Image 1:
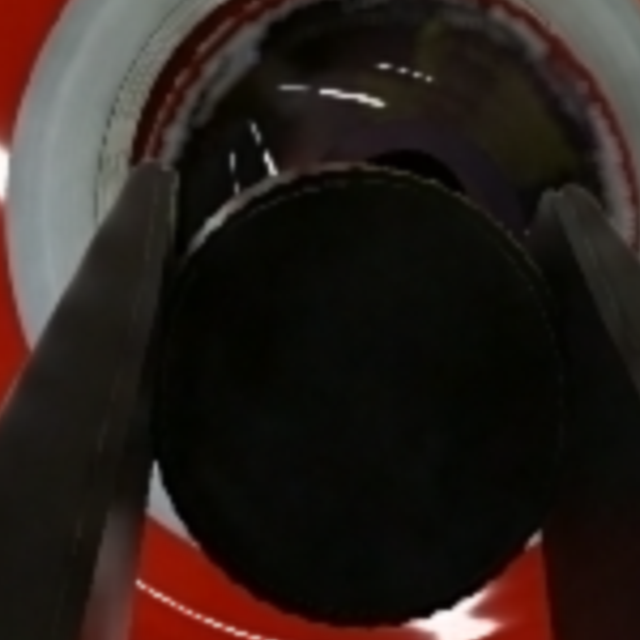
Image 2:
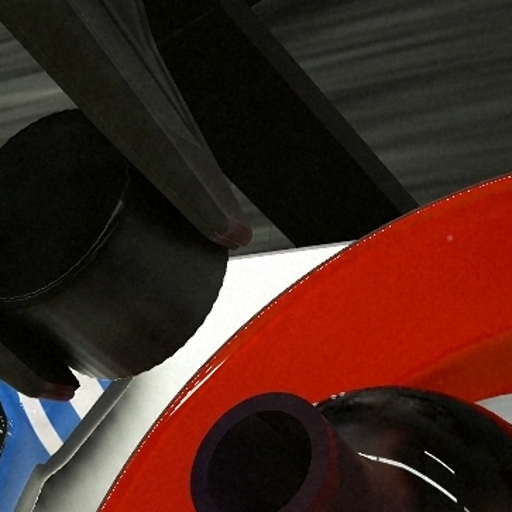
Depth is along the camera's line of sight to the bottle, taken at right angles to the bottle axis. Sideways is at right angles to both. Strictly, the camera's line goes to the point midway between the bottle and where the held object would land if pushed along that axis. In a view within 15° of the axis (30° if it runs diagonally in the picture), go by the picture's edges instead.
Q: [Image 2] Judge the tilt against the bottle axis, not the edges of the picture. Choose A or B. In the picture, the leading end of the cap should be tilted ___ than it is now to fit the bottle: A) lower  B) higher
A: A

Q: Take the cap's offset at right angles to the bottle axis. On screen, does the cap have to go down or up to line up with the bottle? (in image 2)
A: Down
